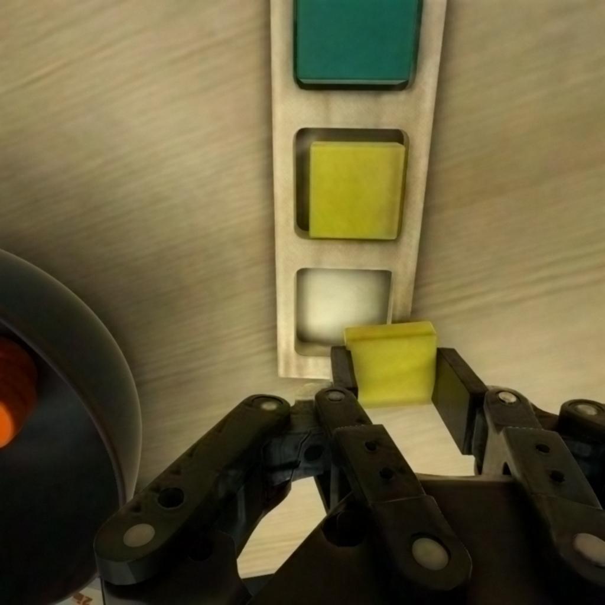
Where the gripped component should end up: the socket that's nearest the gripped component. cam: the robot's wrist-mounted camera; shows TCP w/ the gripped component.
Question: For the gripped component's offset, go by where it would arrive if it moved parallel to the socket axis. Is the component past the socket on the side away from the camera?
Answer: Yes
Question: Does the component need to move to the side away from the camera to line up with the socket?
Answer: No
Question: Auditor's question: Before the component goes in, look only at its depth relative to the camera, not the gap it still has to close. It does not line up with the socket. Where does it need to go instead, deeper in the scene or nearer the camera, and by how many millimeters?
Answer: Nearer the camera, 16.4 mm
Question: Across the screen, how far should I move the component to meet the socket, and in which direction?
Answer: 15.2 mm to the left
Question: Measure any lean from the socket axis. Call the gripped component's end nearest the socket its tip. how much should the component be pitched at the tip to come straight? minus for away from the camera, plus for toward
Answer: -4°
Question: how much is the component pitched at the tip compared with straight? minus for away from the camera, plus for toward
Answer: +4°
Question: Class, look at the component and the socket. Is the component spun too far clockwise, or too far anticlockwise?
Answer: anticlockwise
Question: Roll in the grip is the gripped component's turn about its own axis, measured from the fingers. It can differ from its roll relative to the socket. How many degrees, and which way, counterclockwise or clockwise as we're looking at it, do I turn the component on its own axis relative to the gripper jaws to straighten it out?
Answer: 6 degrees clockwise
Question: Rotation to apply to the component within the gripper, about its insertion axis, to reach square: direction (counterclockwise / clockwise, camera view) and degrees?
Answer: clockwise, 6°
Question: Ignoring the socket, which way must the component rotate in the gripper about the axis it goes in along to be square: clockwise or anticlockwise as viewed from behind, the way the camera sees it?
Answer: clockwise
